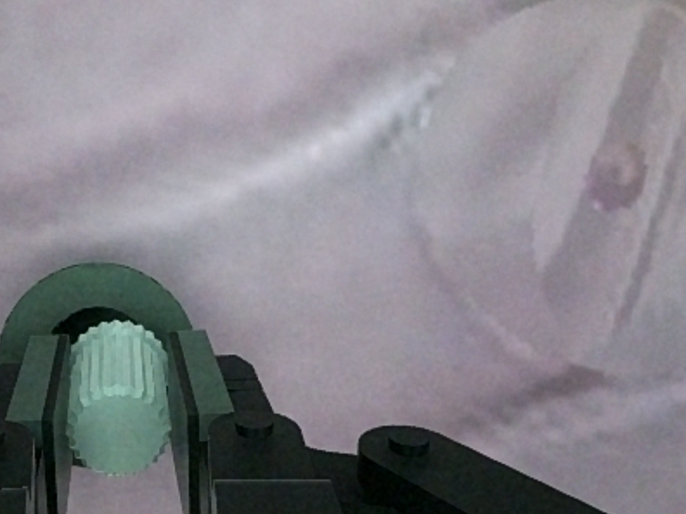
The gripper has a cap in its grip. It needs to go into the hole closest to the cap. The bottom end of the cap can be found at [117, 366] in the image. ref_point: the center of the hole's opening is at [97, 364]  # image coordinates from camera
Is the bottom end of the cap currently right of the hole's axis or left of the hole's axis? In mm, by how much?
Right, 3.7 mm
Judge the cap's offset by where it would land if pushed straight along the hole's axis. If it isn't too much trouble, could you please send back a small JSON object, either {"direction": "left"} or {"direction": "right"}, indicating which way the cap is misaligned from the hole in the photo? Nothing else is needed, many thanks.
{"direction": "right"}
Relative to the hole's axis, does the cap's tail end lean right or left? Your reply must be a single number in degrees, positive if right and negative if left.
0
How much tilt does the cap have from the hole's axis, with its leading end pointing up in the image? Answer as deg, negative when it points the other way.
23
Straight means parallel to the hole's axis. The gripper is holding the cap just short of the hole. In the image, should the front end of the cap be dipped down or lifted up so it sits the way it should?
down
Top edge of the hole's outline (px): [98, 306]
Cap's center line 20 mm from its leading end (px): [118, 423]
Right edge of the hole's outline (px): [155, 363]
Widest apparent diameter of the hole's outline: 117 px
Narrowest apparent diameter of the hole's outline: 114 px
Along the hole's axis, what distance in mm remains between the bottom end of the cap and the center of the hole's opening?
Hard to tell from nearly end-on: probably 0 to 14 mm. A look from the side would settle it.
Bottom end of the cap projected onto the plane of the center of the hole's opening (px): [117, 364]
